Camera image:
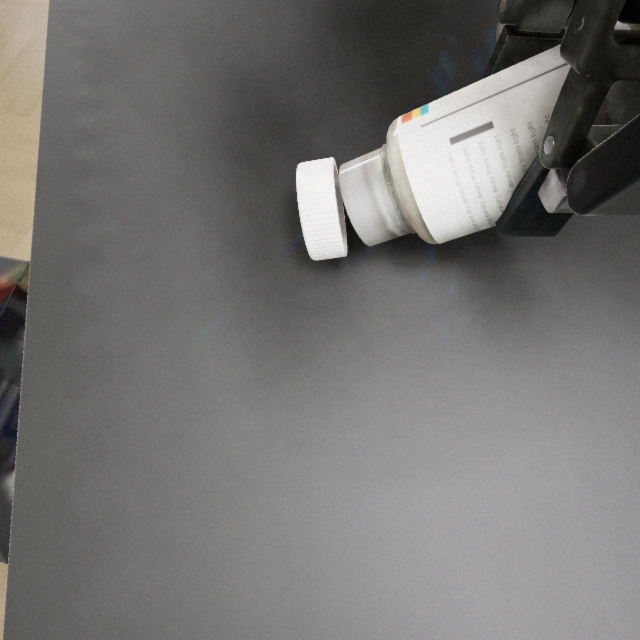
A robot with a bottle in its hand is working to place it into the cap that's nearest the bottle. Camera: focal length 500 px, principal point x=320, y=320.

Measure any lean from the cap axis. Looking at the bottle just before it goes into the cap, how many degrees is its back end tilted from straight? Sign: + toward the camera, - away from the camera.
+14.7°
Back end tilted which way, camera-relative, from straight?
Toward the camera.
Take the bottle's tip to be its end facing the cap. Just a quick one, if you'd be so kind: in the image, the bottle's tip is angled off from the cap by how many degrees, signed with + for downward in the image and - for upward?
+11.9°
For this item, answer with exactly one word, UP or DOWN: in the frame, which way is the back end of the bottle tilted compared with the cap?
UP
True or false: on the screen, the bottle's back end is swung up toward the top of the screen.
True
